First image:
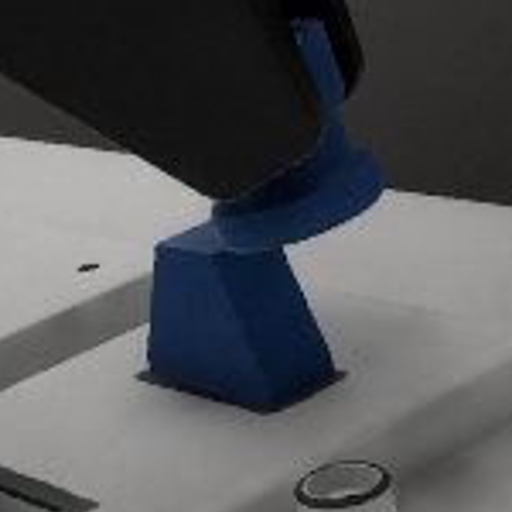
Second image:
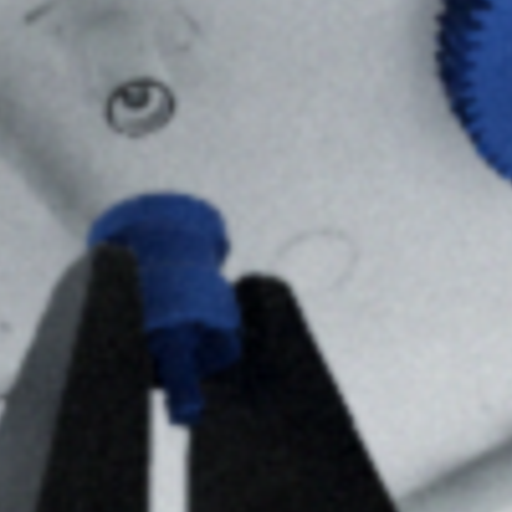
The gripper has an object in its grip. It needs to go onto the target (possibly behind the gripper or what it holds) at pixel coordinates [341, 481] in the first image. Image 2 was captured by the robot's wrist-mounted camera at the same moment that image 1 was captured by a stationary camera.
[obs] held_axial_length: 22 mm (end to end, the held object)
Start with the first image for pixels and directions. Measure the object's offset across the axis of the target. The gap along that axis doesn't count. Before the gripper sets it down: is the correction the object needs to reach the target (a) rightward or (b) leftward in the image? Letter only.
b

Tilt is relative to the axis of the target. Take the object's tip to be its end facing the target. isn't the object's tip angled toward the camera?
yes

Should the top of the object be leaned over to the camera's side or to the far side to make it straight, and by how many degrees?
To the camera's side, 3 degrees.

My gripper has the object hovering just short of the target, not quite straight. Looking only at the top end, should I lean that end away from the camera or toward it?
Toward the camera.

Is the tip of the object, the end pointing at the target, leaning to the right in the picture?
Yes

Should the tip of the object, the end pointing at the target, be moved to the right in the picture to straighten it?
No

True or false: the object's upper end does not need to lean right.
false

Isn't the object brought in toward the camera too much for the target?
No

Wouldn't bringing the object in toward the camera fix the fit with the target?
Yes

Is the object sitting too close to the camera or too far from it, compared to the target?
Too far
